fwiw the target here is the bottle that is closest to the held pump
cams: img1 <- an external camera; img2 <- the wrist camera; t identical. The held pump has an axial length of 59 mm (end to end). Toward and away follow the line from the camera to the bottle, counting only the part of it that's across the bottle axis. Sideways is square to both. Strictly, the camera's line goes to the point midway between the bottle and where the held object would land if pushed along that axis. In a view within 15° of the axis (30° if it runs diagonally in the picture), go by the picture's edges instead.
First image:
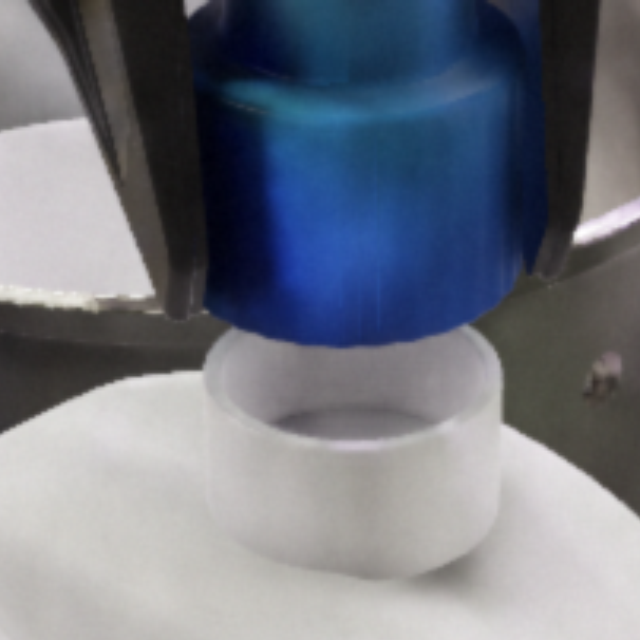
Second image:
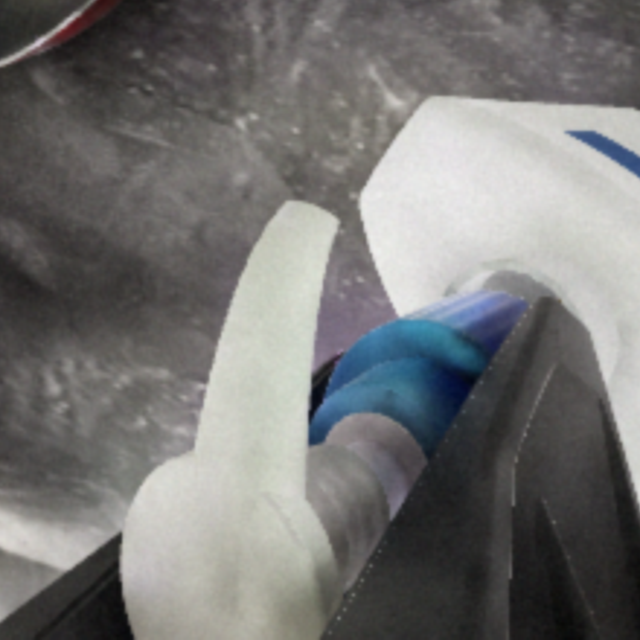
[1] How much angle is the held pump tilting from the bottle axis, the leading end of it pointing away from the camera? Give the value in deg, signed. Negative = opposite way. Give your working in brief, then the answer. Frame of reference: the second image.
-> Leading end at x=491, y=396
50 mm back along its center line: x=270, y=545
If it were straight, that would be at x=267, y=540
The difference has a component of 0.3 px closer to the camera
At about 8.38 px/mm, that's 0.3 / 8.38 = 0.0 mm
Its tail end leans asin(0.0 / 50) = 0° that way
So: 0
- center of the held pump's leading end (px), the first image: x=349, y=266
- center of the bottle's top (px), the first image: x=352, y=368
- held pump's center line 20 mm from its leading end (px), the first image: x=347, y=55
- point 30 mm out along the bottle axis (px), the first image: x=351, y=53
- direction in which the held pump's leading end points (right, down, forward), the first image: [-0.02, 0.80, 0.60]
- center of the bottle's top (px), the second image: x=506, y=348
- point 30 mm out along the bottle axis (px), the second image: x=407, y=403
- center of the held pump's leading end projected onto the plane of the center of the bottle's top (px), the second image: x=512, y=382
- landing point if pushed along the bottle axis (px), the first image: x=350, y=340
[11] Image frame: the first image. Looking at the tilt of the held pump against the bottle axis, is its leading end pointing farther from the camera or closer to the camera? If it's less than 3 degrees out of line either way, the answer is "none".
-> none
